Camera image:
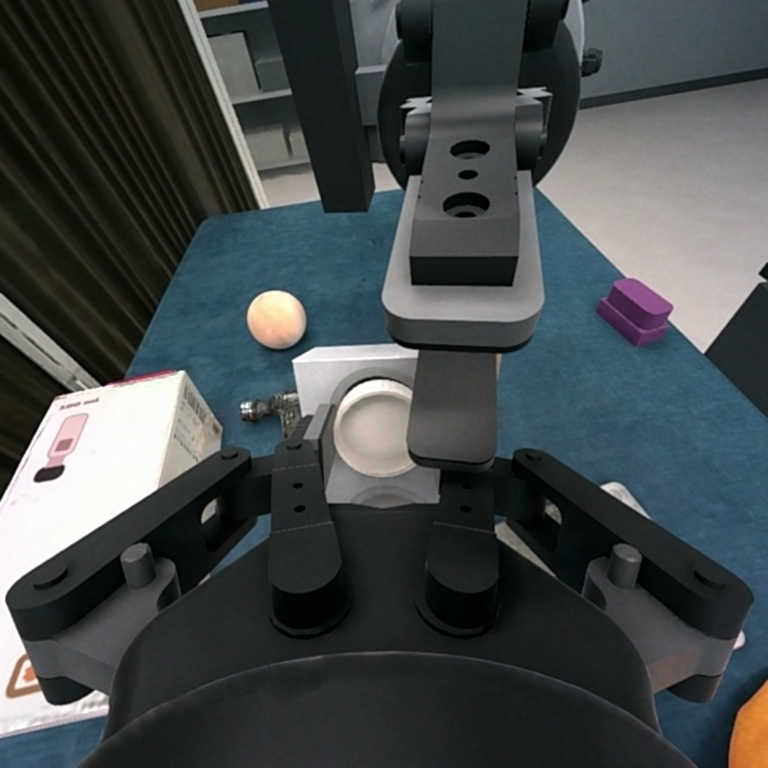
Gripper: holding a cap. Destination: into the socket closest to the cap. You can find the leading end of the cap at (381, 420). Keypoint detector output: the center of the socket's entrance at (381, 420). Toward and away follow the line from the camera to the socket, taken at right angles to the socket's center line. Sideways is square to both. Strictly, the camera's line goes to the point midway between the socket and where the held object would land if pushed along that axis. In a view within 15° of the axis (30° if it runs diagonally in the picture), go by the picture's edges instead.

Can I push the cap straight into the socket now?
Not yet. Tilt the cap's rear end 10.7 degrees left and 5.8 degrees farther from the camera, pivoting on its leading end. Shift the cap 3.9 mm farther from the camera. Then slide it straight in.
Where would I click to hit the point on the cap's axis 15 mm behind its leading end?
(381, 435)
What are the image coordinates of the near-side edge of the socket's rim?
(401, 382)
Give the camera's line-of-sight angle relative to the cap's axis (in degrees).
24.2 degrees
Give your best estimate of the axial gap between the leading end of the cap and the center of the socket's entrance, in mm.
7.3 mm
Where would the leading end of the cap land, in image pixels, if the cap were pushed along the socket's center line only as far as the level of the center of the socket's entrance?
(385, 414)
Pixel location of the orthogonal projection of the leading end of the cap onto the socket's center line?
(377, 426)
